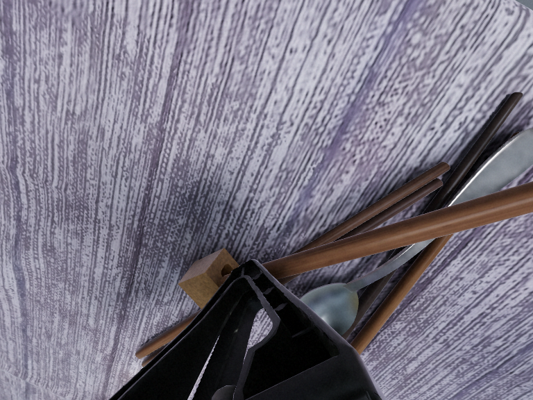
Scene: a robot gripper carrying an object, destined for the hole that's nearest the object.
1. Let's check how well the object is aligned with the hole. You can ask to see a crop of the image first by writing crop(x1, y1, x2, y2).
crop(190, 240, 290, 340)
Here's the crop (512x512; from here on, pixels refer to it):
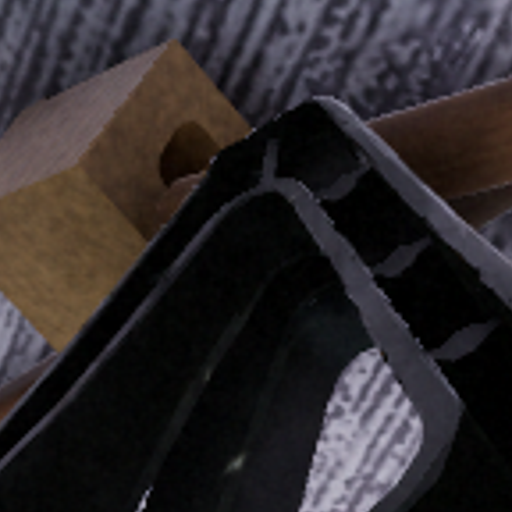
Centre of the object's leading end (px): (177, 224)
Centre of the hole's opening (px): (194, 166)
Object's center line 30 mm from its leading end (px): (426, 153)
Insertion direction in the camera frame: [-0.75, 0.43, 0.51]
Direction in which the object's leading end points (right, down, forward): [-0.82, 0.38, 0.42]

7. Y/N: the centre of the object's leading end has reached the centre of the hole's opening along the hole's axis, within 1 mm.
No
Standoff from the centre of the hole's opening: 3.5 mm
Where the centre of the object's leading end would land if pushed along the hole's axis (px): (155, 231)

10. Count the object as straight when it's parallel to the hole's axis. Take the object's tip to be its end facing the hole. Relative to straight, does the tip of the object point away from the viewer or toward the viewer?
toward

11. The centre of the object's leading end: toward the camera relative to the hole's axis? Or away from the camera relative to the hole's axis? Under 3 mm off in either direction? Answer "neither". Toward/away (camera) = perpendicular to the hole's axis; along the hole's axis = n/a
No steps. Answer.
Toward

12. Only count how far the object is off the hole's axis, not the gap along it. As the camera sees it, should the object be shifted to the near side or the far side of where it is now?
the far side

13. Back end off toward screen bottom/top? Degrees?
Toward screen bottom, 2°

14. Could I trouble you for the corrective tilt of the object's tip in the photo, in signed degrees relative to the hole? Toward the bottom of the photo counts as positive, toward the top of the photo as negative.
+2°
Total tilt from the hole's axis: 7°
